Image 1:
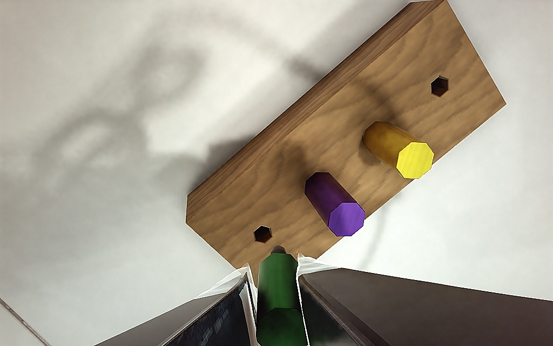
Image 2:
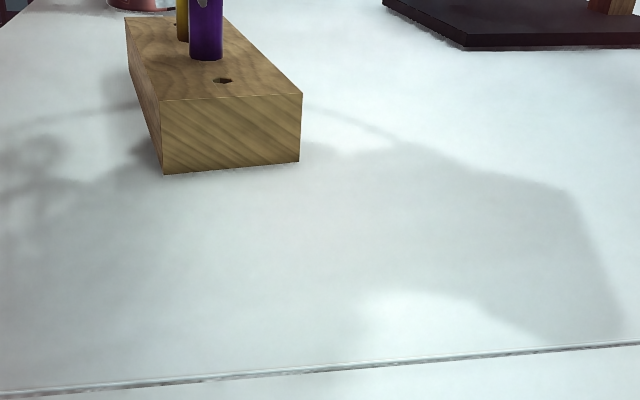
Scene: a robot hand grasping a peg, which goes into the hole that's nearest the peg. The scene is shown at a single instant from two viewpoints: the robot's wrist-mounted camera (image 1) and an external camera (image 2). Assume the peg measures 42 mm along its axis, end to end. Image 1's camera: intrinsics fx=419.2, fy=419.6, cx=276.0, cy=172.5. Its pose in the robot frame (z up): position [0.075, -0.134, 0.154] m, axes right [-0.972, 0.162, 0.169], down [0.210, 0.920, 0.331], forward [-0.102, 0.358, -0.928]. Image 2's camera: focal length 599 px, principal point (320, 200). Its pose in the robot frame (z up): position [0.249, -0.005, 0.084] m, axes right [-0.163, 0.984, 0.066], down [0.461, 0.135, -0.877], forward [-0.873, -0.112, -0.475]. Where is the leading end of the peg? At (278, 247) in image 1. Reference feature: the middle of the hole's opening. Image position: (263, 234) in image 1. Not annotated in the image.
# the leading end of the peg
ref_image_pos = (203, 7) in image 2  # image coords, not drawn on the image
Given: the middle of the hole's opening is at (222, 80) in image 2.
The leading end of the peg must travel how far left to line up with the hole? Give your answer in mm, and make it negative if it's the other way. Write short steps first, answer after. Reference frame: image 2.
Leading end at (203, 7), hole at (222, 80)
Gap along the axis ≈ 21.6 mm
Pushed straight in, it lands at (205, 75)
Its miss has a component of 16.8 px left
Scale that way ≈ 3.15 px/mm
Offset = 16.8 / 3.15 = 5.3 mm
=> -5.3
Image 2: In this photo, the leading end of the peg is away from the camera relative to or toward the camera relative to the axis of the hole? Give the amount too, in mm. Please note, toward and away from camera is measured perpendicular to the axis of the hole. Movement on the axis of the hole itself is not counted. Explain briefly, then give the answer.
Image 2: leading end at (203, 7), hole at (222, 80)
Image 1: leading end at (278, 247), hole at (263, 234)
Let g be the gap along the axis, d the offset away from image 2's camera, and s the offset to the right in image 2
s ≈ -5.3 mm
In image 2 it looks 21.9 mm out along the axis: 0.95 g + 0.3 d = 21.9
In image 1 it looks 3.2 mm across the axis (right is positive): 0.97 d + 0.24 s = 3.2
Solving: g = 21.6 mm, d = 4.6 mm
=> Away, 4.6 mm
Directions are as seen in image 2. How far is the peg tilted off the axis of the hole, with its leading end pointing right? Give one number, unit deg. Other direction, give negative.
9
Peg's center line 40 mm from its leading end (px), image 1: (283, 326)
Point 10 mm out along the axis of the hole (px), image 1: (267, 248)
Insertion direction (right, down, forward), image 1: [-0.17, -0.33, 0.93]
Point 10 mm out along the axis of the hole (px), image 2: (221, 48)
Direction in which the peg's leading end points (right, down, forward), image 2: [0.08, 0.82, 0.56]
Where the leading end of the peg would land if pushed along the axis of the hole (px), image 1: (267, 216)
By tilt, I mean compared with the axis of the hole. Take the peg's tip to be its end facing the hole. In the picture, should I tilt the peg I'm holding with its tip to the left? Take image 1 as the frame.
Yes
